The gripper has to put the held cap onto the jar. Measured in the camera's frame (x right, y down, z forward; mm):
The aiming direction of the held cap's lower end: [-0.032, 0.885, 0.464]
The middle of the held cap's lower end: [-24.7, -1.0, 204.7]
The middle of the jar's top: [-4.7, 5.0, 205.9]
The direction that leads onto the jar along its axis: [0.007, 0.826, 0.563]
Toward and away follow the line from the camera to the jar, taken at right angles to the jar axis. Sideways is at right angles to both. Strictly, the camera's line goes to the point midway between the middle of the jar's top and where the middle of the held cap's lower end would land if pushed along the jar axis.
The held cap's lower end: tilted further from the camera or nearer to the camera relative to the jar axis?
Nearer

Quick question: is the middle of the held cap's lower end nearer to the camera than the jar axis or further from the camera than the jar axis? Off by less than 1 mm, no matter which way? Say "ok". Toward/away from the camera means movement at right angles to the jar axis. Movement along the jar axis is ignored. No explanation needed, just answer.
Further

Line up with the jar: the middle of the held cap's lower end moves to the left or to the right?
Right

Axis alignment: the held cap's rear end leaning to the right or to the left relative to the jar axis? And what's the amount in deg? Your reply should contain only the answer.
3° right
